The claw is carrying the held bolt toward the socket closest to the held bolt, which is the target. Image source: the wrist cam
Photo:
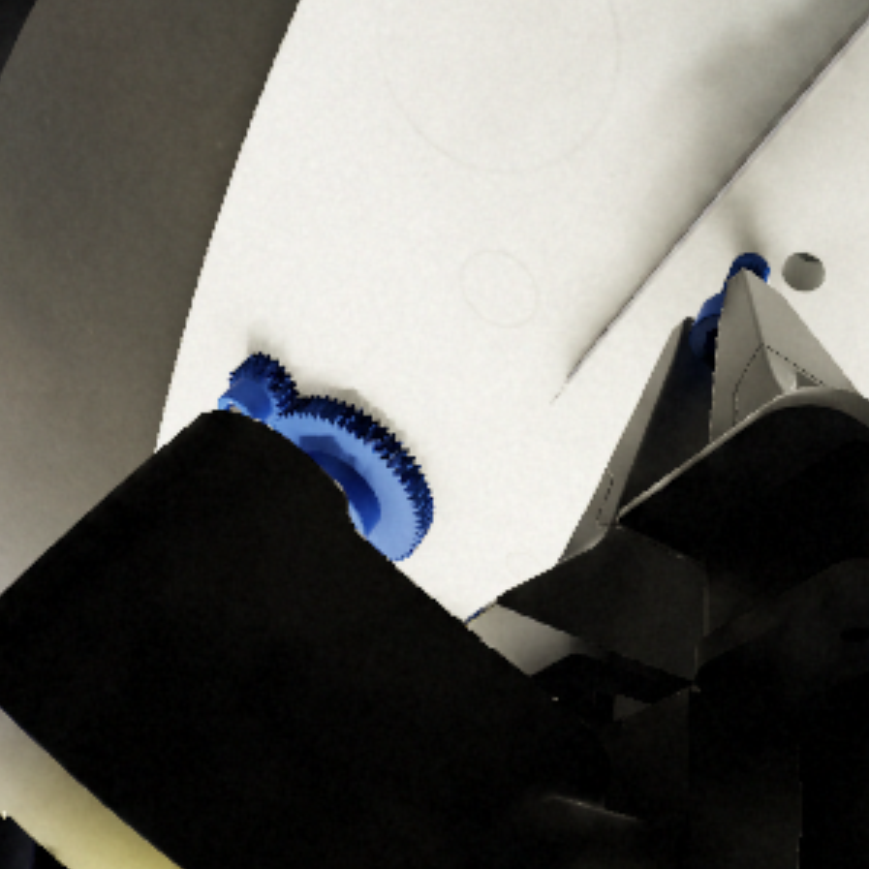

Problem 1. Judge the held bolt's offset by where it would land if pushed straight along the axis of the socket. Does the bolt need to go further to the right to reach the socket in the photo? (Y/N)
Y
